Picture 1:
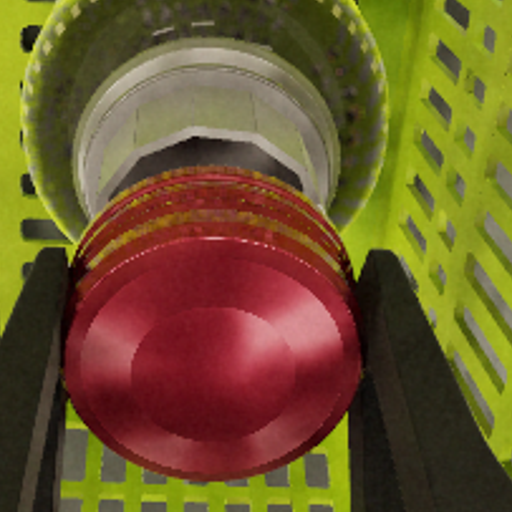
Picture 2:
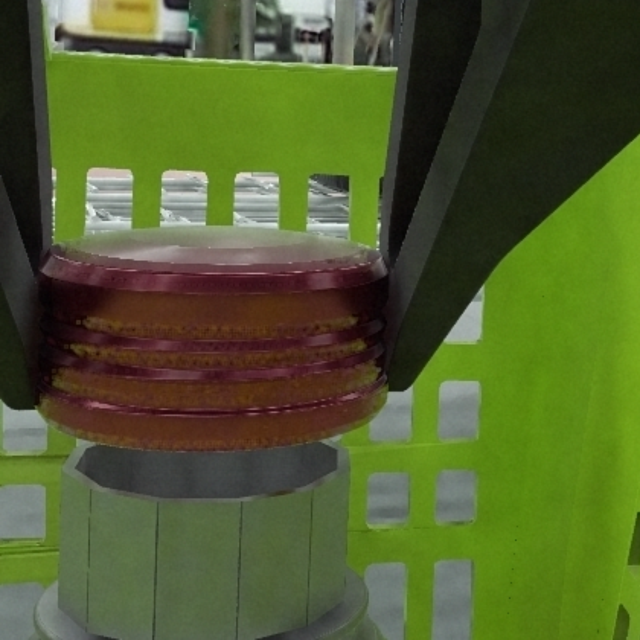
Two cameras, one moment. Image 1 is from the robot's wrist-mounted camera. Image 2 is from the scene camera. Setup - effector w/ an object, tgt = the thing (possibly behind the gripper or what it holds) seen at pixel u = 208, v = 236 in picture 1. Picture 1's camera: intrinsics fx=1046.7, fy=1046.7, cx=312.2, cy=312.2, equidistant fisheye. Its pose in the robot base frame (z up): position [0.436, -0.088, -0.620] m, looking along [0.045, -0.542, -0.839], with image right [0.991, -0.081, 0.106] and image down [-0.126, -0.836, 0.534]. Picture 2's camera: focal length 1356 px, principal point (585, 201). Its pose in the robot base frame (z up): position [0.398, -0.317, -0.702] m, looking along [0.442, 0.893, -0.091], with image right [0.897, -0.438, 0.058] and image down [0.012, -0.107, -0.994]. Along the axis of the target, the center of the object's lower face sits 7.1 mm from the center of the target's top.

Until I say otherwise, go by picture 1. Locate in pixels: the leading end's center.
(209, 290)
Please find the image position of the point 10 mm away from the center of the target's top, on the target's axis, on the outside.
(210, 272)
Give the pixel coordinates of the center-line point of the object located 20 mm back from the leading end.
(213, 377)
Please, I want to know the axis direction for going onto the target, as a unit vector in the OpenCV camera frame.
[-0.11, -0.53, 0.84]
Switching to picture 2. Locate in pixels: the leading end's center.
(215, 409)
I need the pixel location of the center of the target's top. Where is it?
(210, 458)
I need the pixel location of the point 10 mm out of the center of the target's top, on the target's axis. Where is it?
(213, 375)
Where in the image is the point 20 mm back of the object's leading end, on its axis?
(220, 237)
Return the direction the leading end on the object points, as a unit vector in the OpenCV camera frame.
[-0.06, 0.99, 0.10]
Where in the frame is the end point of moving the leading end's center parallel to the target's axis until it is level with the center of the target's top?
(213, 469)
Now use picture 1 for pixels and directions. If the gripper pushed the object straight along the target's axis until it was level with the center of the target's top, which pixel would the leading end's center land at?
(208, 264)
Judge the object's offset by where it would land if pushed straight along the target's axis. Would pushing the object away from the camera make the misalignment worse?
Yes
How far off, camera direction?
4.6 mm too far from the camera.
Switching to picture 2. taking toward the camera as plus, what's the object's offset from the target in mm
+4.6 mm
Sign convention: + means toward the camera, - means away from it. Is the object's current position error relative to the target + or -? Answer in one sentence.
The error is +.
